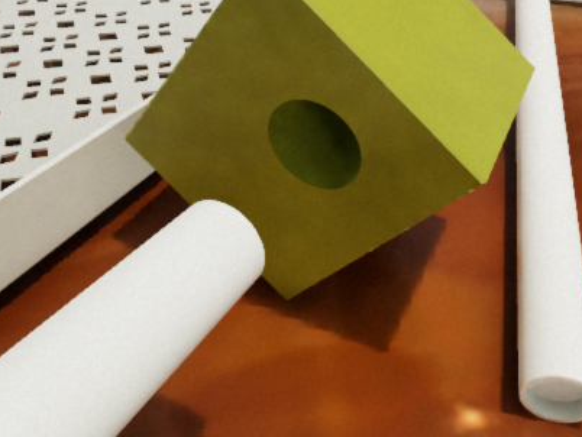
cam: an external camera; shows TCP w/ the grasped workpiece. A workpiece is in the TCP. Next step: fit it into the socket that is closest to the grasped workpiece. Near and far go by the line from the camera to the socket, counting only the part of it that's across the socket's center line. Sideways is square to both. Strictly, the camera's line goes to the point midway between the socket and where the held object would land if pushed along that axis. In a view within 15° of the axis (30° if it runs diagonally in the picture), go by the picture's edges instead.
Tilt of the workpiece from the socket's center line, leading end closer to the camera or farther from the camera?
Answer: farther
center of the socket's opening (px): (313, 145)
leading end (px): (224, 242)
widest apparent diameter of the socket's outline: 106 px
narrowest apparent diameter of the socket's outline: 74 px
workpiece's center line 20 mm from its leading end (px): (133, 327)
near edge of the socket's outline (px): (339, 116)
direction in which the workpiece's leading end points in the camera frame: [0.40, -0.34, 0.85]
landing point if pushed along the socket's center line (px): (311, 145)
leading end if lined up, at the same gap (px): (226, 243)
